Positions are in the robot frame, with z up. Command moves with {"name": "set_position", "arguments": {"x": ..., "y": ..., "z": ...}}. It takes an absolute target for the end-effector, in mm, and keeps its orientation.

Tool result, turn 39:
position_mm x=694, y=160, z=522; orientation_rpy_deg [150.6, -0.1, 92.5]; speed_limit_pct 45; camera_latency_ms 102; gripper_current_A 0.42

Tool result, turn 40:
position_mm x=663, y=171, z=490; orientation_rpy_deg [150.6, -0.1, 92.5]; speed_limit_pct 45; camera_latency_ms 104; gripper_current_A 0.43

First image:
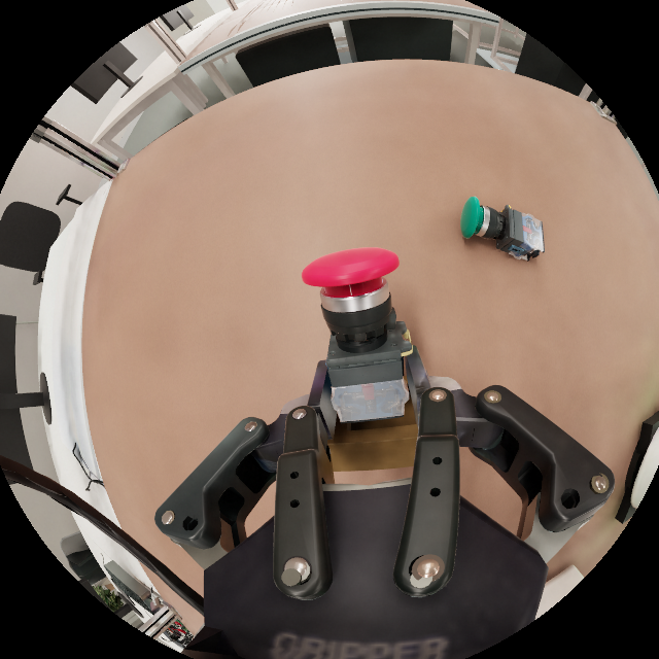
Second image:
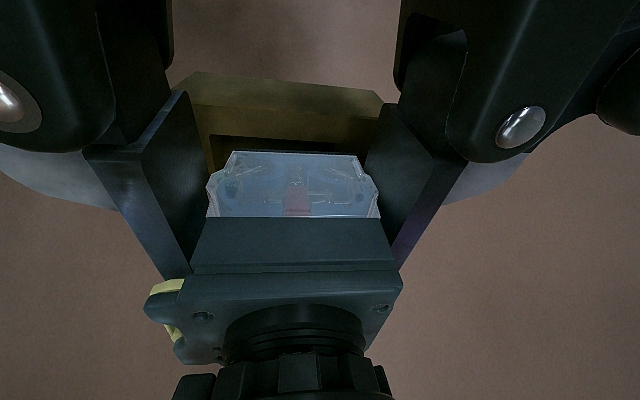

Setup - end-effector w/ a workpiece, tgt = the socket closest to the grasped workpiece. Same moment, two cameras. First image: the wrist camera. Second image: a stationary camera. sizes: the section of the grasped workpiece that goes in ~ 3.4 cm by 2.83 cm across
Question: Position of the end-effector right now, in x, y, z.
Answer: x=663, y=171, z=490
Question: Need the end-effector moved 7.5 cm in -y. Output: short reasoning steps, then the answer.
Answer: Now at x=663, y=171, z=490
Move by x=0, y=-75, z=0
x: 663 + 0 = 663
y: 171 - 75 = 96
z: 490 + 0 = 490
Answer: {"name": "set_position", "arguments": {"x": 663, "y": 96, "z": 490}}
